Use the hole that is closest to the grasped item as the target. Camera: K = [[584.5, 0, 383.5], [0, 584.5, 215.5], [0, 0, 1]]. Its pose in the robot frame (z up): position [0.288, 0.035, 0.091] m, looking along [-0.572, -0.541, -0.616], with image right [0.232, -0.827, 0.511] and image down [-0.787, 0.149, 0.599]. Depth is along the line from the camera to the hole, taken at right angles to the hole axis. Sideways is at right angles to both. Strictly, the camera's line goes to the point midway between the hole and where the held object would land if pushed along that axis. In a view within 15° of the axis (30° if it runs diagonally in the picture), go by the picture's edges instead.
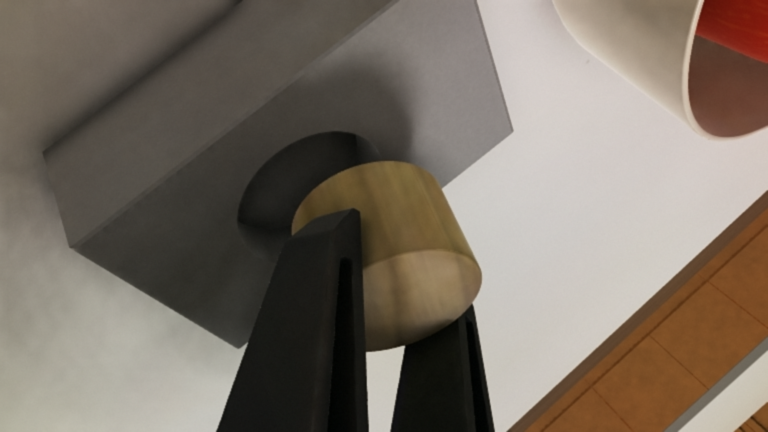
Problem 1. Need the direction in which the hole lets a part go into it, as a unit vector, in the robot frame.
[0.00, 0.00, -1.00]

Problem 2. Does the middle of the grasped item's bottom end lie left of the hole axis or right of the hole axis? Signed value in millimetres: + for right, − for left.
6.6

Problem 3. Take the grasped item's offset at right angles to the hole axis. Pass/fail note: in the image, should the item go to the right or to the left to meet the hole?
To the left

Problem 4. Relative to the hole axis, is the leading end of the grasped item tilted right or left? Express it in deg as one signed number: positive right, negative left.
15

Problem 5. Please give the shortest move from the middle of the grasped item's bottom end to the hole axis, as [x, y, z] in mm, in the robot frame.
[-3.8, 5.4, 0.0]

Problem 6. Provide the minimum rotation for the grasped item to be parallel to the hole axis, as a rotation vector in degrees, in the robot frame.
[12, 9, 0]

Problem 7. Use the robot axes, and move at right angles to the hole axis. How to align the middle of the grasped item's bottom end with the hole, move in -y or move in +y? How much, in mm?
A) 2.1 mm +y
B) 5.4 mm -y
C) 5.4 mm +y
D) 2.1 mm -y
C
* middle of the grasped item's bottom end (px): (368, 217)
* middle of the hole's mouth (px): (315, 201)
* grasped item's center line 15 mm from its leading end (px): (390, 277)
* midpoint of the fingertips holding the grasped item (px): (394, 248)
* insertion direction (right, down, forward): [-0.51, -0.60, 0.62]
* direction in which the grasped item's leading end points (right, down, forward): [-0.28, -0.73, 0.62]
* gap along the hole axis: 11.9 mm
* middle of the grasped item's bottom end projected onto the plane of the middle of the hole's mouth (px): (341, 184)
